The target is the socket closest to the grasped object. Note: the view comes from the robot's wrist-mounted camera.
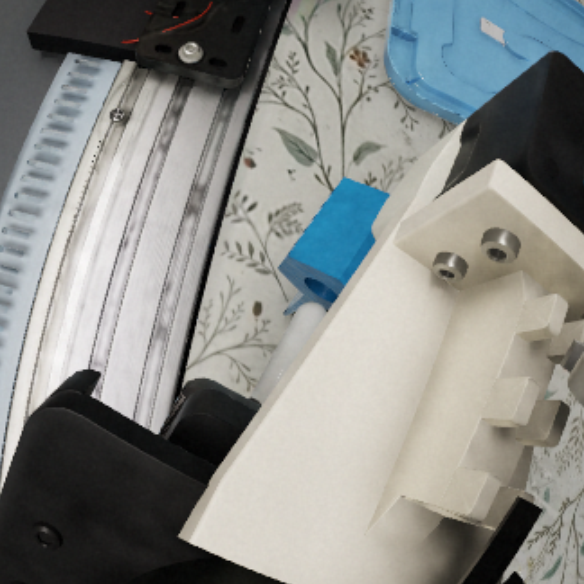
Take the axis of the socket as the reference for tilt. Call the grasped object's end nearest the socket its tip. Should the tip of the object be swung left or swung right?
It should be swung right.

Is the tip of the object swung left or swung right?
It's swung left.

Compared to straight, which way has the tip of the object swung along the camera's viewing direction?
Away from the camera

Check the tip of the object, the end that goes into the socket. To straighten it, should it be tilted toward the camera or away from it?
Toward the camera

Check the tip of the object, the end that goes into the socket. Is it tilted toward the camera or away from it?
Away from it

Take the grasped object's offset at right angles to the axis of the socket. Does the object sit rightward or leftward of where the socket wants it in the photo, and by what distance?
Rightward, 2 mm
